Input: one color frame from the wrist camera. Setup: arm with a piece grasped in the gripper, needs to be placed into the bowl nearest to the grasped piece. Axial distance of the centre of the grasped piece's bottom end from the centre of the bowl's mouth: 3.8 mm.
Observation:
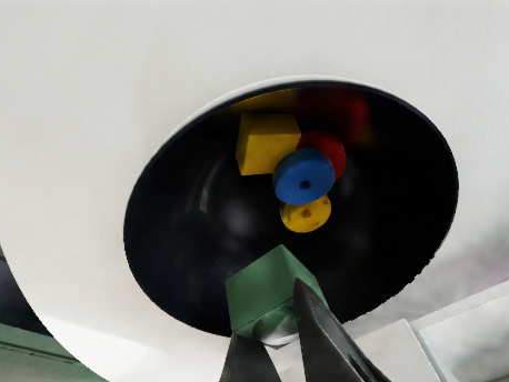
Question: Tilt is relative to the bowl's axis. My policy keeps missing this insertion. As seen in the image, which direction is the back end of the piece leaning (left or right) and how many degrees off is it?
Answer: Right, 5.0 degrees

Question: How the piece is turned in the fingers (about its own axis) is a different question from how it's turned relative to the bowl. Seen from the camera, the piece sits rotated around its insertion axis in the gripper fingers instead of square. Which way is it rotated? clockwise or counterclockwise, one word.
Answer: clockwise

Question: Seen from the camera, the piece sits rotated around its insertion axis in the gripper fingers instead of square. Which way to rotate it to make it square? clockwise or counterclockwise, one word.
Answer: counterclockwise

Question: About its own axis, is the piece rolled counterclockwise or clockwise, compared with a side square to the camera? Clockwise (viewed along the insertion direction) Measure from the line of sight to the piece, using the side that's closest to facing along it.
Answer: counterclockwise

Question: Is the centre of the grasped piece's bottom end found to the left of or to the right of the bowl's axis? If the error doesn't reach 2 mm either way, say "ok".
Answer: left

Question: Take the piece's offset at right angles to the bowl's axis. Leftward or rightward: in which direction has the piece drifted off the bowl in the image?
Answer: Leftward

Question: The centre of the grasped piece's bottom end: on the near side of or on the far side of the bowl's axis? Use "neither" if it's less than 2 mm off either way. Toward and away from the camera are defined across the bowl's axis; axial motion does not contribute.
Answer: neither
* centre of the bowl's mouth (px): (296, 265)
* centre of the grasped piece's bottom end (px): (272, 278)
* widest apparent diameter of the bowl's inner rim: 333 px
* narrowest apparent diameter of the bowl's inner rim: 240 px
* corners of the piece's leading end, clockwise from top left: (223, 280), (281, 242), (315, 276), (265, 305)
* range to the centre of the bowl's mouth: 14.5 cm
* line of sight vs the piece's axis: 52.2°
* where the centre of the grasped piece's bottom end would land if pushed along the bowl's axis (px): (271, 273)
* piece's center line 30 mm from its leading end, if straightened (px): (280, 326)
